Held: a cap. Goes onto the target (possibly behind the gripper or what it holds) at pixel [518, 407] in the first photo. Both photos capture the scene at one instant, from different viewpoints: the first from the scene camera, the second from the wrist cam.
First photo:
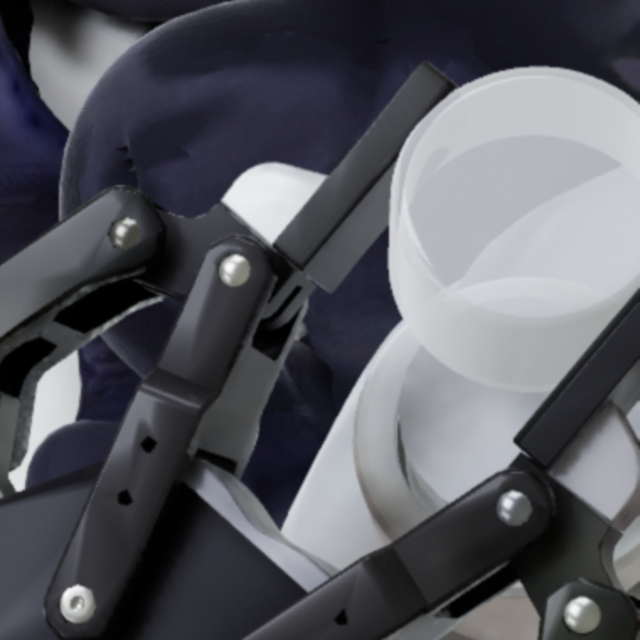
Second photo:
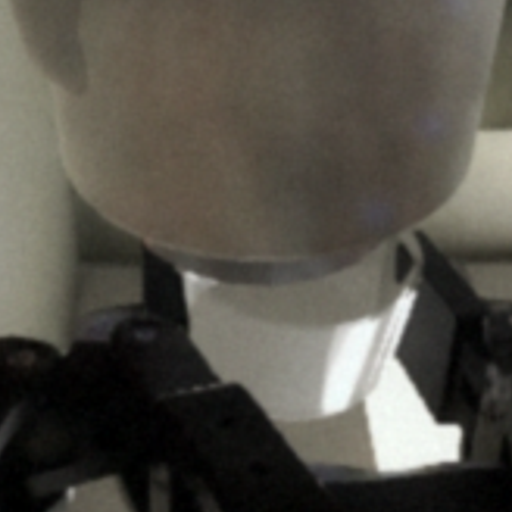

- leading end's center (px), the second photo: (294, 241)
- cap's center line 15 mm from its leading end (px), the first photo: (534, 221)
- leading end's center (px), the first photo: (532, 258)
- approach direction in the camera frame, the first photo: [0.20, 0.38, 0.90]
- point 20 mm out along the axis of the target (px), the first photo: (512, 364)
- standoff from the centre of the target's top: 20.6 mm

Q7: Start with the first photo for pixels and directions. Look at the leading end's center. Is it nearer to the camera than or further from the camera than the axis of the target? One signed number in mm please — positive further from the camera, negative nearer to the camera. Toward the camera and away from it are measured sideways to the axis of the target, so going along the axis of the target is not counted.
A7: 17.5

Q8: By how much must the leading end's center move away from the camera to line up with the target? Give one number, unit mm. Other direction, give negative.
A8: -17.5
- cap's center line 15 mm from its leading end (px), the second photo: (285, 300)
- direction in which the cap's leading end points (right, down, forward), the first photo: [0.14, 0.36, 0.92]
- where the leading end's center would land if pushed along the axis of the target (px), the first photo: (537, 307)
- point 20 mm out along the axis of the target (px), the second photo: (255, 298)

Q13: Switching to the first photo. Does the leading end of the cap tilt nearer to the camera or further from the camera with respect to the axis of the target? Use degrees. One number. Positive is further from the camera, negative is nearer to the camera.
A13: 1.4
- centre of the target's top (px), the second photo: (258, 202)
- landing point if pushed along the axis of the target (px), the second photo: (301, 145)

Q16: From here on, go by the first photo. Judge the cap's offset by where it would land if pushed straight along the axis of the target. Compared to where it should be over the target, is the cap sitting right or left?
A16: right

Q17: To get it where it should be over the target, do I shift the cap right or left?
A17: left
